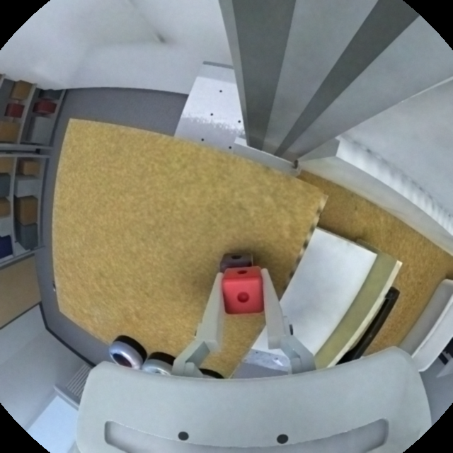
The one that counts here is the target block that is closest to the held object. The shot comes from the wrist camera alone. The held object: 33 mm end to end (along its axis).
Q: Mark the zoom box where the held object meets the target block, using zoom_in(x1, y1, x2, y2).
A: zoom_in(190, 230, 290, 330)
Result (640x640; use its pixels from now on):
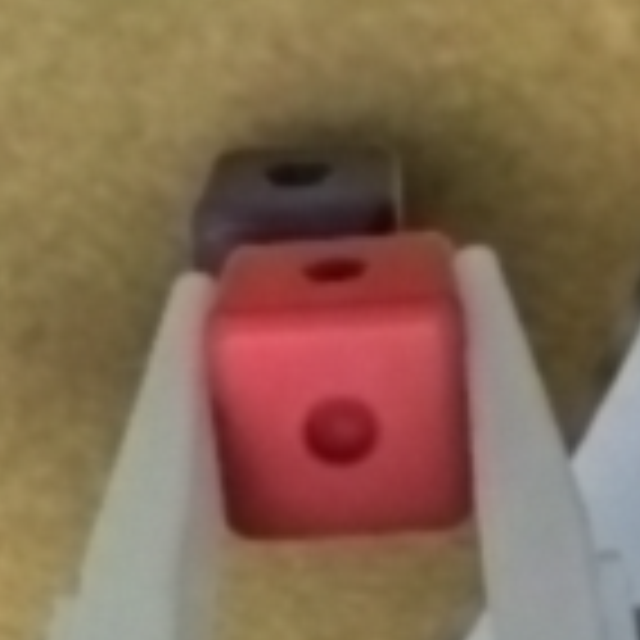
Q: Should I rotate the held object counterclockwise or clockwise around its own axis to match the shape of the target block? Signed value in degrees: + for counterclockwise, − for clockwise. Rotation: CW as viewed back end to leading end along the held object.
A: -2
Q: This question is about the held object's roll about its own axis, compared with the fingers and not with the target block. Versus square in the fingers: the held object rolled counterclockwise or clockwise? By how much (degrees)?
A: 1 degree clockwise
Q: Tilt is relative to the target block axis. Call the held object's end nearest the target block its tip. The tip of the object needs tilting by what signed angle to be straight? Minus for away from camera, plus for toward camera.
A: +7°
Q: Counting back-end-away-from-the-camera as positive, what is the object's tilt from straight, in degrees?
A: -7 degrees
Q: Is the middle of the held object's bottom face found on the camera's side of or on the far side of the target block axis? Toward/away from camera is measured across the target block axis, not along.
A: camera's side
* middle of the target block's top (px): [296, 307]
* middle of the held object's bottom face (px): [347, 339]
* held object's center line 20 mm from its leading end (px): [343, 391]
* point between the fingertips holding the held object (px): [339, 304]
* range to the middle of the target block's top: 20.9 cm
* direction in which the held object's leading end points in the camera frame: [0.11, -0.08, 0.99]
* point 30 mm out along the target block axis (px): [279, 400]
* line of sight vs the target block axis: 27 degrees
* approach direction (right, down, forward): [0.12, -0.20, 0.97]
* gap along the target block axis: 16 mm
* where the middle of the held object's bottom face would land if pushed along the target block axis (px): [351, 293]
